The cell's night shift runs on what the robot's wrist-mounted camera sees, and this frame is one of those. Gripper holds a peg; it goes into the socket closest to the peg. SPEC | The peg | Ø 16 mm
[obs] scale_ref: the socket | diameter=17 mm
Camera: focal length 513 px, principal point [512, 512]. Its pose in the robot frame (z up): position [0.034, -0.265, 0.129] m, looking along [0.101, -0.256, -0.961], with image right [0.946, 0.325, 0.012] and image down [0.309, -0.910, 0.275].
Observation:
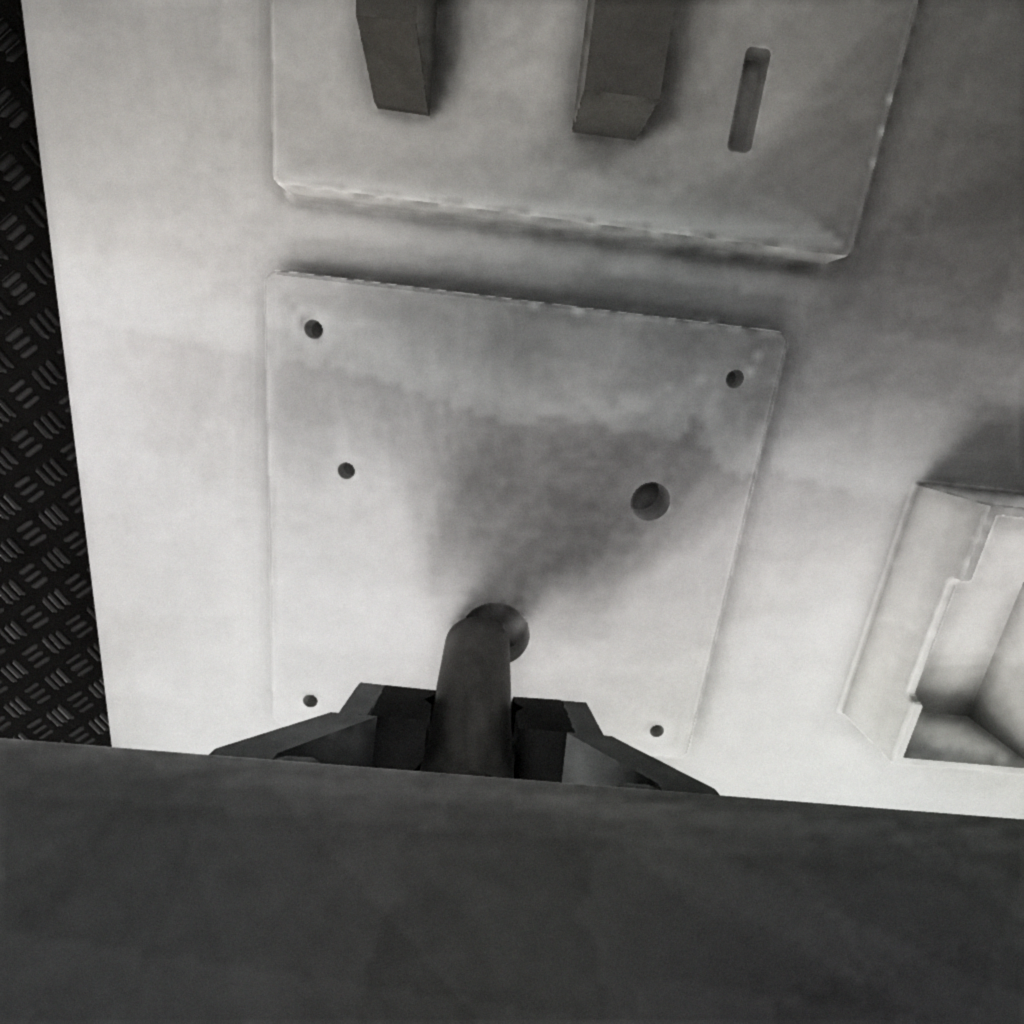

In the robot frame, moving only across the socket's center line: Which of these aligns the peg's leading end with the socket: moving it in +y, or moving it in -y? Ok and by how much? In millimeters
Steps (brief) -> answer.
Move right ≈ 4.2 mm, along [0.97, 0.25, 0.00]
Move away from the camera ≈ -2.5 mm, along [0.25, -0.97, 0.00]
y: 4.2 × 0.25 + -2.5 × -0.97 = 3.5 mm
Answer: +y, 3.5 mm

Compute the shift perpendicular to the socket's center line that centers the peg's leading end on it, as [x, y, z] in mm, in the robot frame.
[3.4, 3.5, 0.0]

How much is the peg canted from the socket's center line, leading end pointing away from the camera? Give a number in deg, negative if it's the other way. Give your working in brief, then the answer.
Leading end at [477, 644]
30 mm back along its center line: [470, 728]
If it were straight, that would be at [469, 726]
The difference has a component of 2.3 px away from the camera
At about 4.41 px/mm, that's 2.3 / 4.41 = 0.5 mm
Its rear end leans asin(0.5 / 30) = 1° that way, so its leading end points toward the camera
Answer: -1

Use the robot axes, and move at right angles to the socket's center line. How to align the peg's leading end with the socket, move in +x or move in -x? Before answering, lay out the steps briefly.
Move right ≈ 4.2 mm, along [0.97, 0.25, 0.00]
Move away from the camera ≈ -2.5 mm, along [0.25, -0.97, 0.00]
x: 4.2 × 0.97 + -2.5 × 0.25 = 3.4 mm
Answer: +x

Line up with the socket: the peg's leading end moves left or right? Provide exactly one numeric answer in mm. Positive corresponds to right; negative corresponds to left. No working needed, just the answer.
4.2

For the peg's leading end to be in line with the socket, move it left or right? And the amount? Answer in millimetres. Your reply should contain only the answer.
Right, 4.2 mm

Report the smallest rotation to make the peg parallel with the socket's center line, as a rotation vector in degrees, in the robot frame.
[-1, -1, 0]

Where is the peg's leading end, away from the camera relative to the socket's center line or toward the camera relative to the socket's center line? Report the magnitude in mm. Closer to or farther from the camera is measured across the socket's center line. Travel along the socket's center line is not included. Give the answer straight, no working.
Away, 2.5 mm

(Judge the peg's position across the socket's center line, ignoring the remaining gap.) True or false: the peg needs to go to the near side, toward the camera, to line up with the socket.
True

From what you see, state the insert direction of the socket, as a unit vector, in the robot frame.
[0.00, 0.00, -1.00]

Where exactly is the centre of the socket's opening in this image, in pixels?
[495, 635]

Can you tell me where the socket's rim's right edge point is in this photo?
[529, 637]

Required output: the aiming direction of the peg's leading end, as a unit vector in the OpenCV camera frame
[-0.02, -0.29, 0.96]

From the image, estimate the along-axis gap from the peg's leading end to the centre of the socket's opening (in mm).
0.7 mm

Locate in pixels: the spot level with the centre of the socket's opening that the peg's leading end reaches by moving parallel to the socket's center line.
[477, 643]

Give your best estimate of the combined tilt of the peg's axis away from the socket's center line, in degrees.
1°
